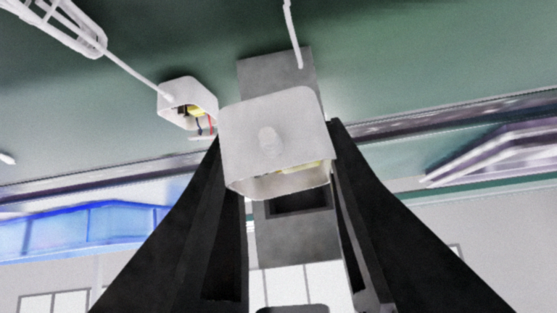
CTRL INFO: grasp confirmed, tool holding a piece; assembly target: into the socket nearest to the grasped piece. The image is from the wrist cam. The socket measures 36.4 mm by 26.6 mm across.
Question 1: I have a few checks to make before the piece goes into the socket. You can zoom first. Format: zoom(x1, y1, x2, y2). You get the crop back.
zoom(200, 60, 390, 250)
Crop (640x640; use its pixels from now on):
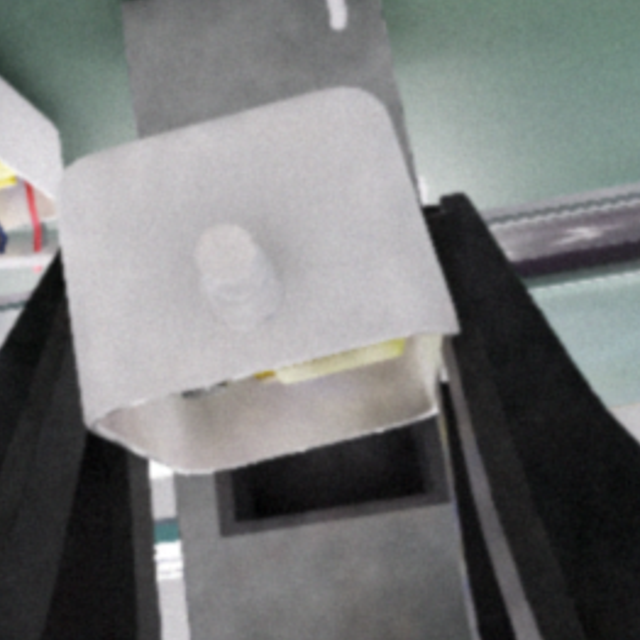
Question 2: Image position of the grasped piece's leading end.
[292, 362]
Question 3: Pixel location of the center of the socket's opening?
[322, 435]
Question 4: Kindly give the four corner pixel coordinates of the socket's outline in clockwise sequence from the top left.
[217, 381], [407, 350], [434, 492], [235, 522]
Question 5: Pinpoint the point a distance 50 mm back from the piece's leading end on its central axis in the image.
[229, 229]
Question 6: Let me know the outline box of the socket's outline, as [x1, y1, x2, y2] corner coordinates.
[217, 350, 434, 522]
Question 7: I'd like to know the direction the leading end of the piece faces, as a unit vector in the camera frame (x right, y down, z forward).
[0.14, 0.26, 0.96]
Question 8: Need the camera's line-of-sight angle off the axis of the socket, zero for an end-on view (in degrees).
10 degrees
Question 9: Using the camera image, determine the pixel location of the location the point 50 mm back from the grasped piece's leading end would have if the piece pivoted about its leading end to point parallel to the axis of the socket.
[233, 220]
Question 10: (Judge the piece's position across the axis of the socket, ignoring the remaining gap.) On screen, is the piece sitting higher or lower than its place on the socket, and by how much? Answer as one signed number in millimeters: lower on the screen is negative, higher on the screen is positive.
+2.2 mm
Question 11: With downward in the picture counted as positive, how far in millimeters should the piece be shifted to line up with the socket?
+2.2 mm
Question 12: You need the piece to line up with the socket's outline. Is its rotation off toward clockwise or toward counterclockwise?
It's off toward counterclockwise.
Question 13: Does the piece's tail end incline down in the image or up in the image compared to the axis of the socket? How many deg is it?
Down, 1 degree
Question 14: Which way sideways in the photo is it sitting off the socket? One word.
left
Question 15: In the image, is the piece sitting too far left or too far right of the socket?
Left
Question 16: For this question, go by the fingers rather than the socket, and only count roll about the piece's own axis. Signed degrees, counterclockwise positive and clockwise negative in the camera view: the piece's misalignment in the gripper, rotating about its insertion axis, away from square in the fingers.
8°
